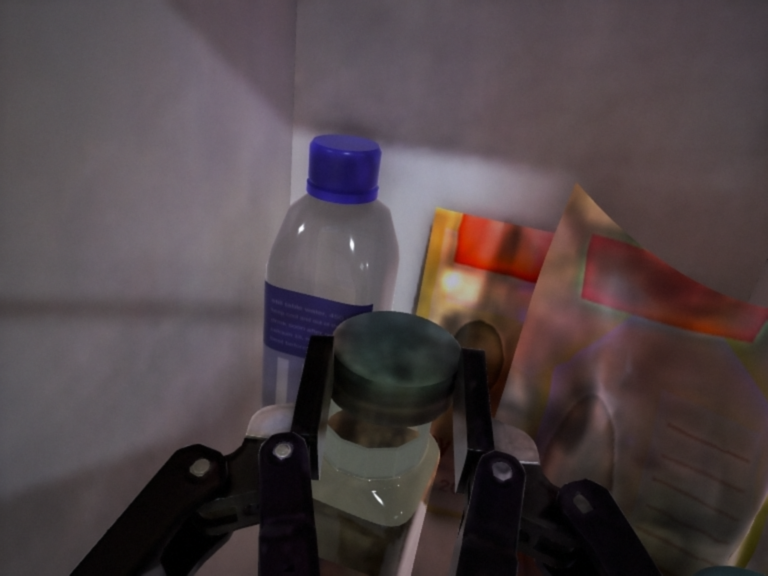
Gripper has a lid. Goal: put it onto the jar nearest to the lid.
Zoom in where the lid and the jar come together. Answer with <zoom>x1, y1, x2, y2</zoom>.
<zoom>300, 290, 540, 530</zoom>
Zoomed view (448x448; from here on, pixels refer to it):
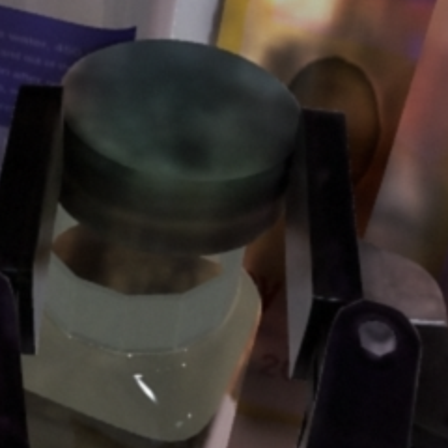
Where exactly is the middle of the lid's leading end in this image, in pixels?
[168, 172]
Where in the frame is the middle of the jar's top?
[140, 225]
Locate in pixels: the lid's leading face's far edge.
[176, 106]
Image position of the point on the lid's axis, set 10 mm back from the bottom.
[176, 127]
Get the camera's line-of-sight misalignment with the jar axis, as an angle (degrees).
50.2
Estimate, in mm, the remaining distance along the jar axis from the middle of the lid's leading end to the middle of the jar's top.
10.2 mm
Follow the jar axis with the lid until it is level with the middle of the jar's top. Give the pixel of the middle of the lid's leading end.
[162, 216]
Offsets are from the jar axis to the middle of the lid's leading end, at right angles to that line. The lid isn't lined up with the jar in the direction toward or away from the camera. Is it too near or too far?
Too far
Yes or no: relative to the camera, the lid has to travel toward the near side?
Yes
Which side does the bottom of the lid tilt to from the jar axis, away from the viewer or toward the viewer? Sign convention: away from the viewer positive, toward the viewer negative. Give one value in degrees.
-0.5
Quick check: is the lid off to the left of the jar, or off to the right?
It's off to the right.
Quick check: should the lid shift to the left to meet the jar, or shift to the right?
It should shift to the left.
